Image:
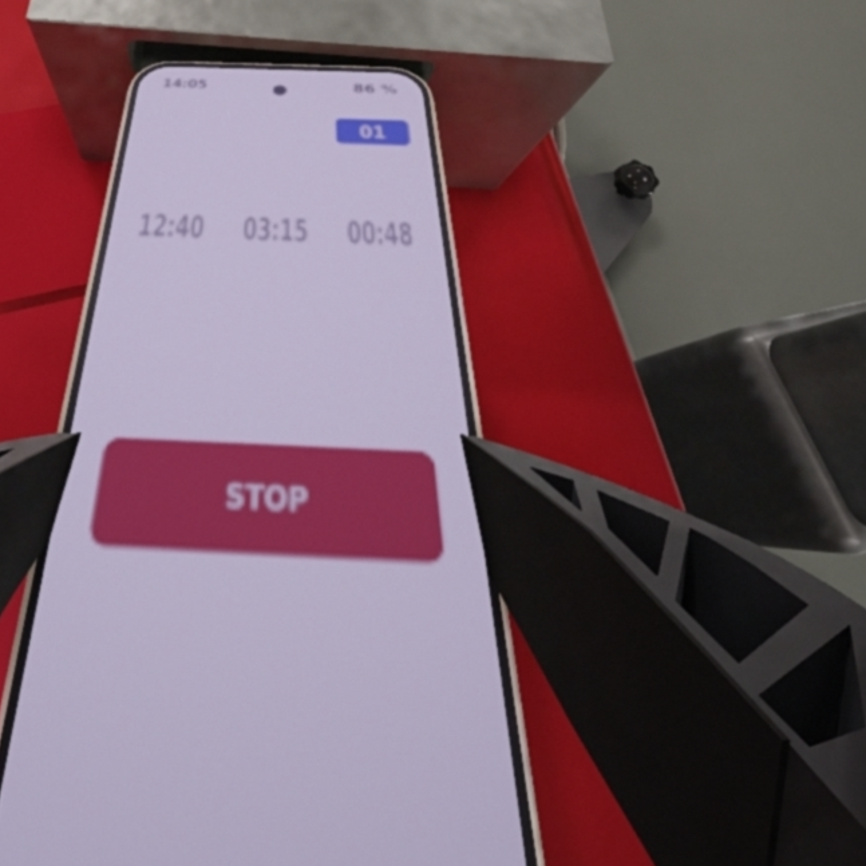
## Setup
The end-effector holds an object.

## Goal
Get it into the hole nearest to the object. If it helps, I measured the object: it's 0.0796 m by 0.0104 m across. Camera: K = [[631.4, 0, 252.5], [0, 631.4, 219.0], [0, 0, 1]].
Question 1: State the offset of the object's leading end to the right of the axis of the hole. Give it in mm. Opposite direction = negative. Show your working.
Leading end at [280, 74], hole at [280, 68]
Gap along the axis ≈ 4.7 mm
Pushed straight in, it lands at [280, 61]
Its miss has a component of 0.3 px to the left
Scale that way ≈ 3.59 px/mm
Offset = 0.3 / 3.59 = 0.1 mm
Answer: -0.1
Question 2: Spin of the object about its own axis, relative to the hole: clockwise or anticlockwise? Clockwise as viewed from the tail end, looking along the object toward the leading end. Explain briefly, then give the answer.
Across its leading end, its midline runs from [155, 71] to [406, 78]
Matched to the hole, that would run from [154, 64] to [404, 84]
So it's rolled about 4° anticlockwise
Answer: anticlockwise
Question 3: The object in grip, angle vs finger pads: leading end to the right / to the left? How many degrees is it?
0°
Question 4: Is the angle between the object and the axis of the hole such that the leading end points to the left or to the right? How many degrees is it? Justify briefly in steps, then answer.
Leading end at [280, 74]
50 mm back along its center line: [275, 230]
If it were straight, that would be at [274, 245]
The difference has a component of 0.4 px to the right
At about 4.24 px/mm, that's 0.4 / 4.24 = 0.1 mm
Its tail end leans asin(0.1 / 50) = 0° that way
Answer: 0°
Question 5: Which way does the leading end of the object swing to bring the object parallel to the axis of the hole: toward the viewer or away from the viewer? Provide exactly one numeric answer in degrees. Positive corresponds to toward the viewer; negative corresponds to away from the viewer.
9
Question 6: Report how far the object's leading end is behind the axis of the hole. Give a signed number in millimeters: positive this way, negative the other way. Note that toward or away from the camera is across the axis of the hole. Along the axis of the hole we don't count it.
-3.4
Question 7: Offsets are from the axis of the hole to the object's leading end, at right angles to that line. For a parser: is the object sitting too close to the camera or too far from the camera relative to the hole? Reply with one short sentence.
It is too close to the camera.
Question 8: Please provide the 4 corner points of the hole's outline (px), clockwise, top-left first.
[126, 39], [437, 62], [421, 95], [132, 74]
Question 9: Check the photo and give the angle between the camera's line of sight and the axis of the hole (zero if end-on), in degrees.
53
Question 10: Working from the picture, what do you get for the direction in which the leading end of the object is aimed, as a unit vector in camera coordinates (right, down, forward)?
[0.05, -0.84, 0.54]
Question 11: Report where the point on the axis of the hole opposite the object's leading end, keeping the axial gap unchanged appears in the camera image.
[280, 82]
